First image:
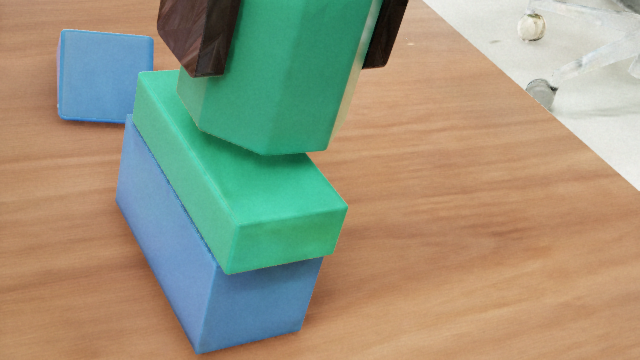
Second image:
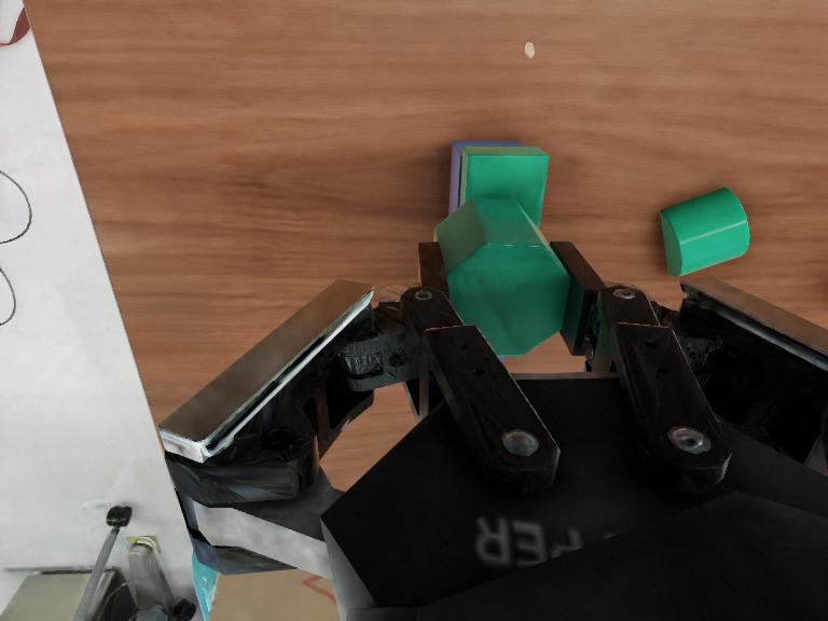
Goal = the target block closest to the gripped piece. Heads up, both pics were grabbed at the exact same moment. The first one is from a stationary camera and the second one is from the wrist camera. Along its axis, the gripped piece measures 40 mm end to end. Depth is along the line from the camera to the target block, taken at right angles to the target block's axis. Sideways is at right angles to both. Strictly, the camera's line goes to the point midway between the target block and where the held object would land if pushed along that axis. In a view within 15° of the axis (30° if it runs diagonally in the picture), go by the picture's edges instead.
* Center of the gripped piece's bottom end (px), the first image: (261, 107)
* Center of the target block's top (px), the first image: (238, 134)
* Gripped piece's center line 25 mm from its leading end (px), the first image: (285, 13)
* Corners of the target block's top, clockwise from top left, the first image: (136, 70), (238, 64), (351, 206), (237, 225)
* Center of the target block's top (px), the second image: (500, 238)
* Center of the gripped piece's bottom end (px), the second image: (485, 250)
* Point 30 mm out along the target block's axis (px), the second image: (518, 272)
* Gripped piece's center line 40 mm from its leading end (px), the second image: (505, 303)
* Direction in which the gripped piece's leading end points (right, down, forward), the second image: [-0.02, -0.50, 0.87]
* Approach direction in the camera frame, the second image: [-0.04, -0.49, 0.87]
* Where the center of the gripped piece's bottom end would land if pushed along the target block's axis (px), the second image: (483, 244)
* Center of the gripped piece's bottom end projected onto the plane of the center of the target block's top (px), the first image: (257, 126)

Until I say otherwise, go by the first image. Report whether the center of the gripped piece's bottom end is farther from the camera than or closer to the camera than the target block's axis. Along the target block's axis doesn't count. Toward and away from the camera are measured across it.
Farther

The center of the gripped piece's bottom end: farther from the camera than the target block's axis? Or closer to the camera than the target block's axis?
Farther
